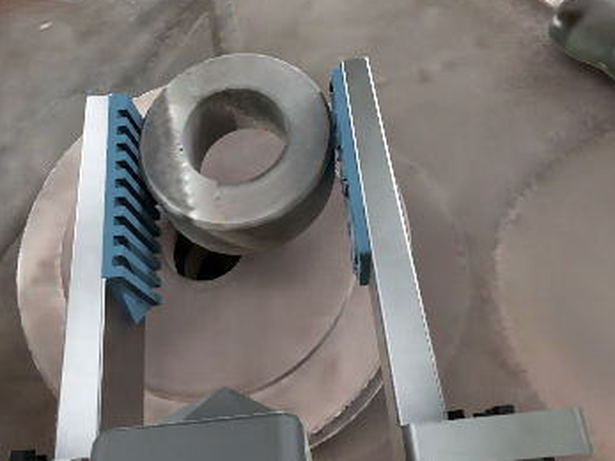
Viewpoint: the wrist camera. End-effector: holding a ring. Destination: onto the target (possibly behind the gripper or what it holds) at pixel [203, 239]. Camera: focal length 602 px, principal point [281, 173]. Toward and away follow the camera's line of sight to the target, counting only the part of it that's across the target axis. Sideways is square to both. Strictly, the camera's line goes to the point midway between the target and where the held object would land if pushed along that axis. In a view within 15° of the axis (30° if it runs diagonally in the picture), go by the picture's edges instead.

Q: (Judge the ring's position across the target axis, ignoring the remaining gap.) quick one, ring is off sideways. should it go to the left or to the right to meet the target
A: to the left
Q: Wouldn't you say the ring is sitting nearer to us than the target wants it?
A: No
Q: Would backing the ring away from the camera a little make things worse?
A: Yes
